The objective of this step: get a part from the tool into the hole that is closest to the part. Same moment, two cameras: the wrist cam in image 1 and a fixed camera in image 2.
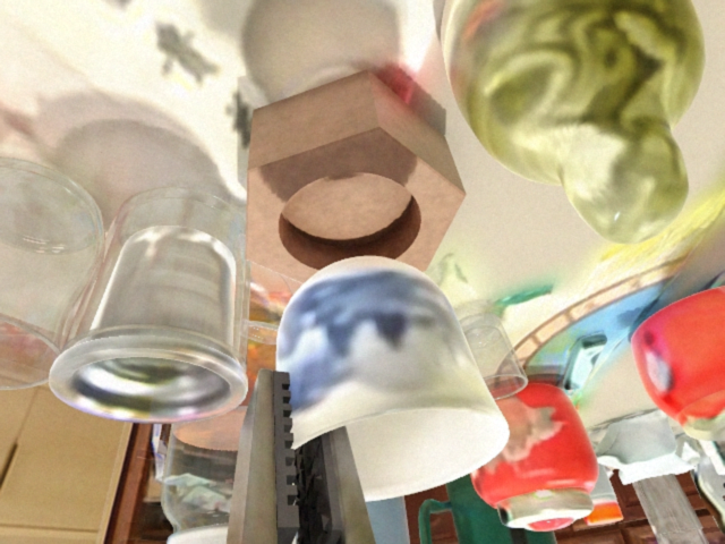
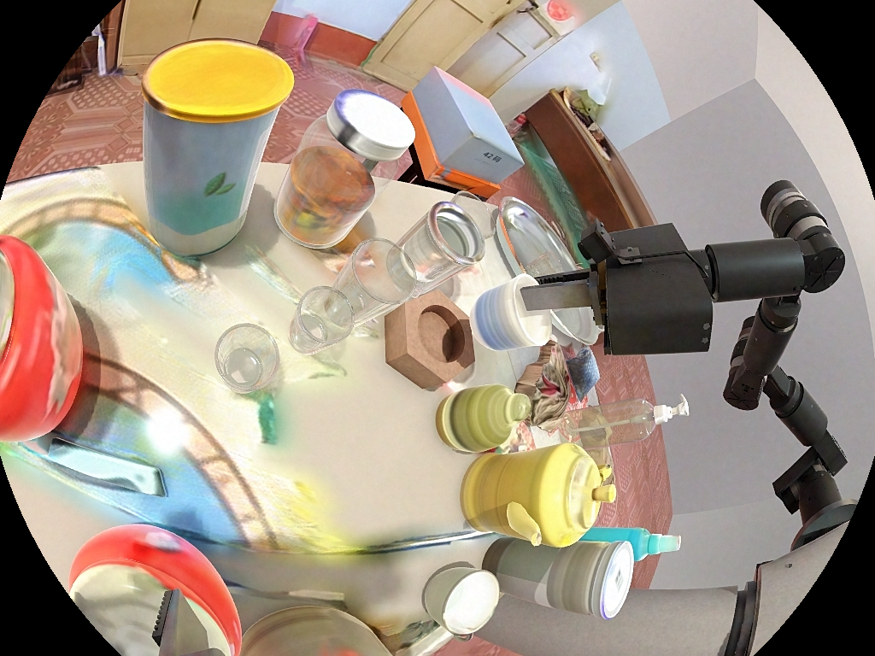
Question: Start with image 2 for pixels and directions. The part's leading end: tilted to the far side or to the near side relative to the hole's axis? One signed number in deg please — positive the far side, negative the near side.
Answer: -1
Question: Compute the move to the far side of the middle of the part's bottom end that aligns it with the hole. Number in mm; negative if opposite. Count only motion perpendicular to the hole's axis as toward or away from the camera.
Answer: -9.9
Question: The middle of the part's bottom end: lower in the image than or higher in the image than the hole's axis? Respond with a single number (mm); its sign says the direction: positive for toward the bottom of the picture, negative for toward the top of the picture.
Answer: 8.7
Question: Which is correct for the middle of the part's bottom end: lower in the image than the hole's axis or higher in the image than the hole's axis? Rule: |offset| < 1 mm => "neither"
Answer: Lower
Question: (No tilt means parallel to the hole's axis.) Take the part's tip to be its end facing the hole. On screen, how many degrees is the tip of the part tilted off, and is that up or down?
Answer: 5°, up
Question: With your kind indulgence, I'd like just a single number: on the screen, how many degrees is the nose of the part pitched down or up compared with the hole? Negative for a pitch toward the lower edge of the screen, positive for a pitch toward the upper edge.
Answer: +5°
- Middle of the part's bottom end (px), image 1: (359, 295)
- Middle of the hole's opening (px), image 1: (350, 229)
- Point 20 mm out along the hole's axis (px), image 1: (354, 264)
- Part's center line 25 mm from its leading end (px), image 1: (371, 356)
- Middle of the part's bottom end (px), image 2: (483, 324)
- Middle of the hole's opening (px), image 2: (442, 333)
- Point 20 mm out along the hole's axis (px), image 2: (455, 327)
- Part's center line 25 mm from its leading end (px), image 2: (504, 318)
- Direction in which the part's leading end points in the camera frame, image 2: [-0.67, 0.23, 0.70]
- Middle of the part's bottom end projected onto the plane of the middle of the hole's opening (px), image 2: (452, 338)
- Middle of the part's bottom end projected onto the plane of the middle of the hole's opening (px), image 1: (349, 207)
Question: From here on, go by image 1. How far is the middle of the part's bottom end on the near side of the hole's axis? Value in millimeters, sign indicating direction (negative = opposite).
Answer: 13.2
